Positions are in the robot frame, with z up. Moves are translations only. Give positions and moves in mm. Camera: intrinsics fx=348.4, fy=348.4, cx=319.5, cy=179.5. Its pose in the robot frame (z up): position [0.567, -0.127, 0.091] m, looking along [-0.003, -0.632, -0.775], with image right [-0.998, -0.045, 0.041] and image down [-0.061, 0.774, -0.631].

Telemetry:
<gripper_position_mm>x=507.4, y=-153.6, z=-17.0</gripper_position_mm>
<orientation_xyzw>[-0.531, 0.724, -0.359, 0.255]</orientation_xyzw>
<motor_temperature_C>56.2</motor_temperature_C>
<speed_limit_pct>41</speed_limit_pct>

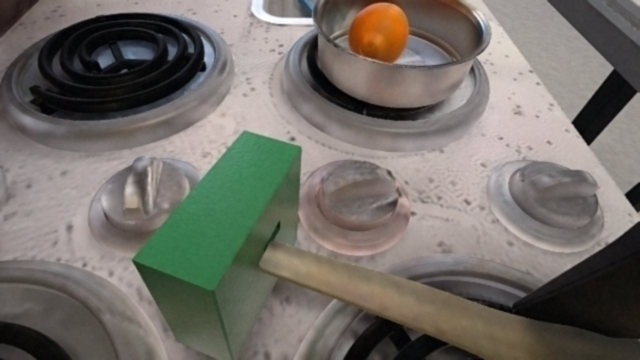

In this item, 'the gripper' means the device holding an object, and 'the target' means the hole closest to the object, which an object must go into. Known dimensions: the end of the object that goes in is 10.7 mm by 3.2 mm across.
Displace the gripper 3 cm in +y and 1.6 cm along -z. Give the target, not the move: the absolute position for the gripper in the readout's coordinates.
x=507.4, y=-123.6, z=-33.0
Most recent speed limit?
41%
